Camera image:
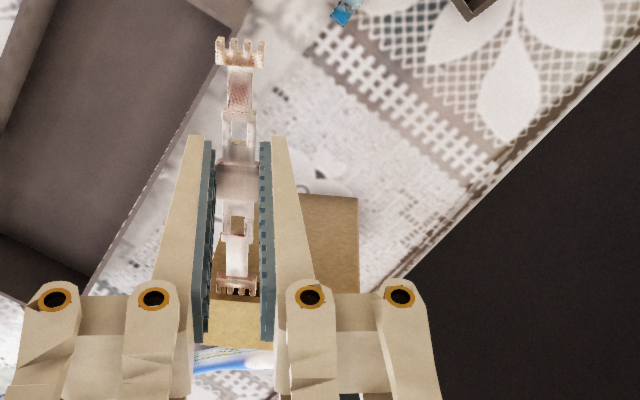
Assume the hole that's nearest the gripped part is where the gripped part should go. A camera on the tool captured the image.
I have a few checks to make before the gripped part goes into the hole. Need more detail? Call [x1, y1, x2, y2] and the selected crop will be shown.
[150, 150, 330, 330]
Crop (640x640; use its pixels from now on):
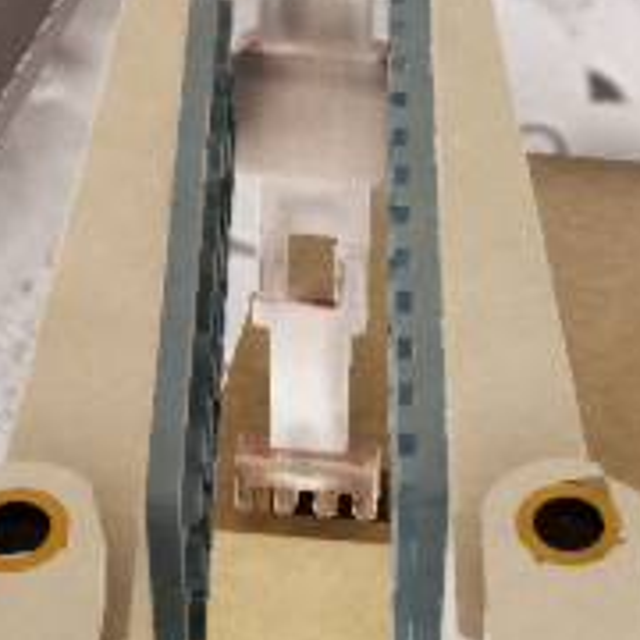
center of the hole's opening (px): (352, 493)
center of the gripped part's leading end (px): (307, 504)
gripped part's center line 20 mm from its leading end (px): (310, 320)
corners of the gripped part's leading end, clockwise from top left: (241, 486), (377, 498), (373, 522), (234, 510)
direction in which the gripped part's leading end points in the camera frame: [-0.08, 0.86, 0.51]
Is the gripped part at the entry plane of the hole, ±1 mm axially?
yes
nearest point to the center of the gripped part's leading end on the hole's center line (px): (352, 488)
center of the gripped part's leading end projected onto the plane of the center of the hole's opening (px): (306, 509)
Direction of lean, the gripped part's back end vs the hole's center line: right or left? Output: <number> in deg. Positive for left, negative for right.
0
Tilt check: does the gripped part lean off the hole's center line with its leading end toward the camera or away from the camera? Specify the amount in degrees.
0°
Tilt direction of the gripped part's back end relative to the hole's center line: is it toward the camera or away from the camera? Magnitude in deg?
0°
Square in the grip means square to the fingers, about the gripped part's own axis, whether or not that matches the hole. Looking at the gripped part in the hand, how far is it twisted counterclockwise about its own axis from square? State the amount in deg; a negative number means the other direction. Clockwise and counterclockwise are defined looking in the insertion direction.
-8
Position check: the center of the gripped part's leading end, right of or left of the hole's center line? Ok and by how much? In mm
4.0 mm left
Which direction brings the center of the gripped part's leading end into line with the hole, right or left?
right
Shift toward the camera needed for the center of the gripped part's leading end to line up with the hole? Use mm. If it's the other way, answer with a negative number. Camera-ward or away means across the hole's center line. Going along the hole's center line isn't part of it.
-2.4
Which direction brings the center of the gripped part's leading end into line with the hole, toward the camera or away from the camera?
away
